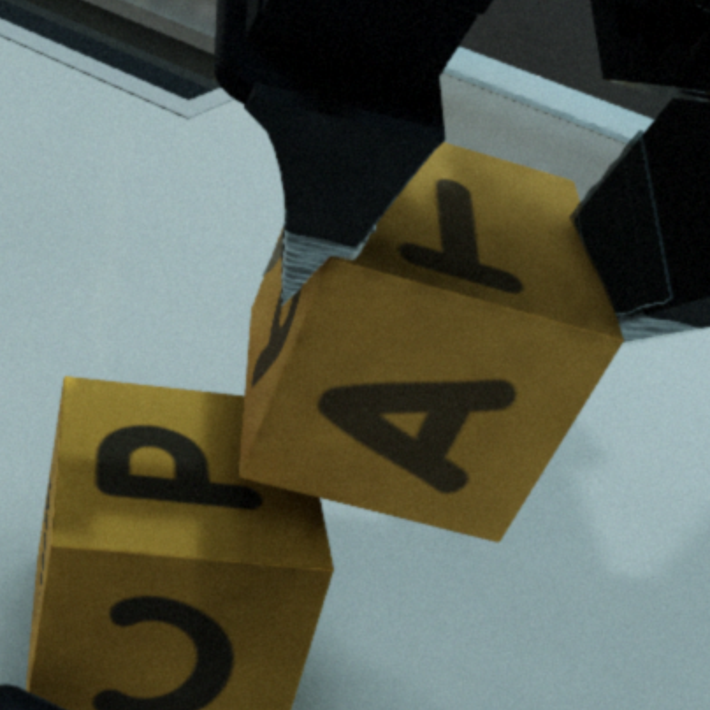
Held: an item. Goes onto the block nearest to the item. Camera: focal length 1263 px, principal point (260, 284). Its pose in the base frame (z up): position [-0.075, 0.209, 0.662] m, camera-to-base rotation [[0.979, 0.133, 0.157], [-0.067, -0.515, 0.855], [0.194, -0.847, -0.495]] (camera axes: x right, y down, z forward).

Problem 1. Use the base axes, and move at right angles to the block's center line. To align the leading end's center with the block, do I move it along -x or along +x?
-x

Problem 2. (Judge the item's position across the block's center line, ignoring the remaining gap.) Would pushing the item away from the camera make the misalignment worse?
Yes

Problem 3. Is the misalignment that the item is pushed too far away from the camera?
Yes

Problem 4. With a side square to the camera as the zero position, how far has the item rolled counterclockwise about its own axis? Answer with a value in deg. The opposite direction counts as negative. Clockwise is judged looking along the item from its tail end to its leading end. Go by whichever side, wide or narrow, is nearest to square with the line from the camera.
18

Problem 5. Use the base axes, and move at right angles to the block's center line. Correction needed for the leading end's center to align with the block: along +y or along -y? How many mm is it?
-y, 7.7 mm

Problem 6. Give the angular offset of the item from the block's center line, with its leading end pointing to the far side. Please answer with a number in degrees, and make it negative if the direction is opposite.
5

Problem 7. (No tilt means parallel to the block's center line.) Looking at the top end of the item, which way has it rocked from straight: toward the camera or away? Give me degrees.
Toward the camera, 5°

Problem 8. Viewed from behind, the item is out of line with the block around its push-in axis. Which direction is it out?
Clockwise

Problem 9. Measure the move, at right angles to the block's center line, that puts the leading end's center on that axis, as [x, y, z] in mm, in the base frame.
[-33.0, -7.7, 0.0]

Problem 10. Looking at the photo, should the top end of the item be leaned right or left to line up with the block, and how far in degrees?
Left, 7°

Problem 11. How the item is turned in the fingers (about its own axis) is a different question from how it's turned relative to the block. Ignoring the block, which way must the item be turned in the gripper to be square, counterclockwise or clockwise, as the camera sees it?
It must be turned counterclockwise in the gripper.

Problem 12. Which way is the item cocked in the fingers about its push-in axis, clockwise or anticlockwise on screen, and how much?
clockwise, 6°

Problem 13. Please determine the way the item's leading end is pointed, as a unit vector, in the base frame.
[-0.10, 0.11, -0.99]

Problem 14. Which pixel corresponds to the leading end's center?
(366, 419)

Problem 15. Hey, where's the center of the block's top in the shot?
(190, 465)

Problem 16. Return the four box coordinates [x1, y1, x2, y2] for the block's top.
[49, 374, 336, 569]

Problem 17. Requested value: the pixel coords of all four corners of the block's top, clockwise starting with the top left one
(63, 374), (303, 400), (336, 569), (49, 545)

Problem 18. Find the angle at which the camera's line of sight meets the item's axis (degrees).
52°

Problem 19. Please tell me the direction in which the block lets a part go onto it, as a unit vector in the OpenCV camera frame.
[-0.19, 0.85, 0.49]

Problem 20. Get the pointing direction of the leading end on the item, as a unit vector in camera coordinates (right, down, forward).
[-0.30, 0.77, 0.57]

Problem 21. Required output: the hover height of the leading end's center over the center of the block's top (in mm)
9.8 mm

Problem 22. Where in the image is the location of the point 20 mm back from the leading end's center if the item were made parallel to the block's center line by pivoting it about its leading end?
(392, 333)

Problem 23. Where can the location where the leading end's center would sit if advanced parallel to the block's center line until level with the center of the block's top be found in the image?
(354, 458)

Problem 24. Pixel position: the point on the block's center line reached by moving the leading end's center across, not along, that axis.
(198, 423)

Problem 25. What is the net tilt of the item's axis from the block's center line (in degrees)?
8°
